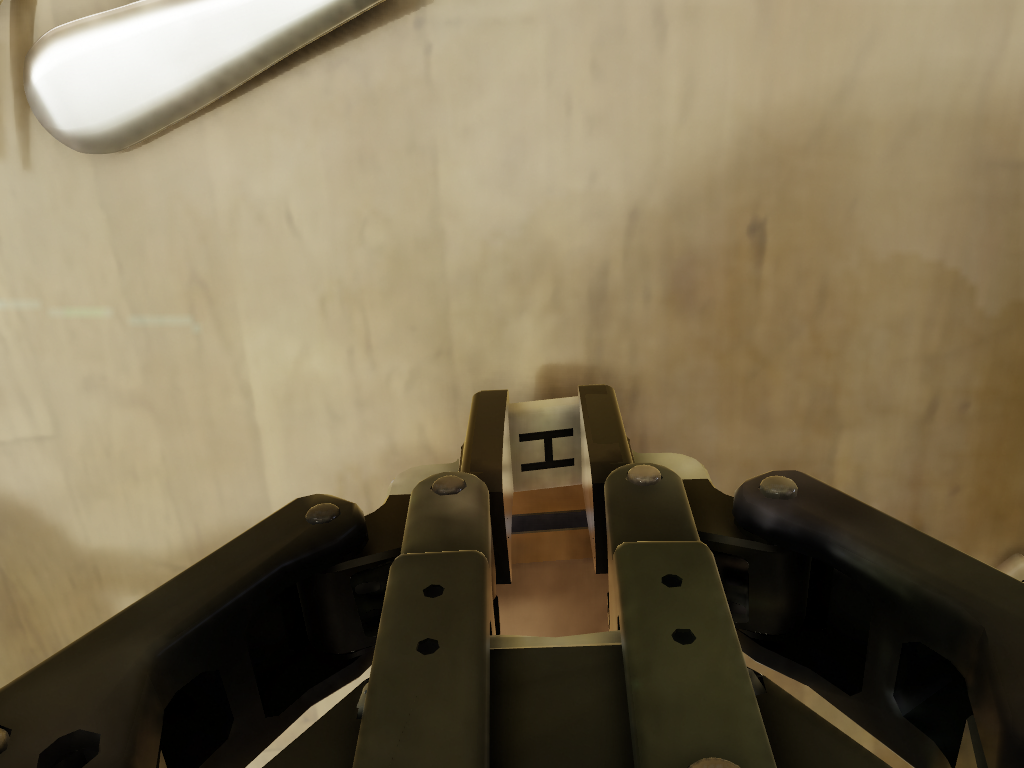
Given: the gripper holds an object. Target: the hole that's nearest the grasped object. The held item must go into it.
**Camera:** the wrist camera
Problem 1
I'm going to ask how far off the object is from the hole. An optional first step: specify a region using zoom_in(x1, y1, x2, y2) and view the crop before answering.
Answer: zoom_in(460, 350, 680, 570)
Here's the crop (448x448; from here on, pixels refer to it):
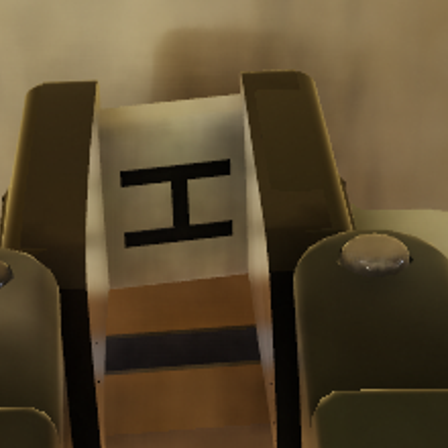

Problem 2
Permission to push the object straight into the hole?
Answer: Not yet. Turn the object 4 degrees clockwise, as seen from its rear end. Move the object 1 mm toward the viewer. Then guide it straight in.

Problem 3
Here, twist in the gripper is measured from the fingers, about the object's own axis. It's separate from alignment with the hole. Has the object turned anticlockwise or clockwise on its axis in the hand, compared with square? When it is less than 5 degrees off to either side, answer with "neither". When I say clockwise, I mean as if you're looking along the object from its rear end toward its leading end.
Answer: anticlockwise
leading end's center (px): [176, 274]
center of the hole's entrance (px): [184, 349]
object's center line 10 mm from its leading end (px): [171, 190]
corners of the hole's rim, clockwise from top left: [87, 340], [276, 326], [284, 358], [88, 372]
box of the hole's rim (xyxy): [87, 326, 284, 372]
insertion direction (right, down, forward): [0.06, 0.92, 0.40]
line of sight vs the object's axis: 58 degrees
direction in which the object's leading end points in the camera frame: [0.06, 0.91, 0.42]
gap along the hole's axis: 9 mm
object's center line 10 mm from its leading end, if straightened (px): [172, 190]
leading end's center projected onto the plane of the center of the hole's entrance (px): [179, 344]
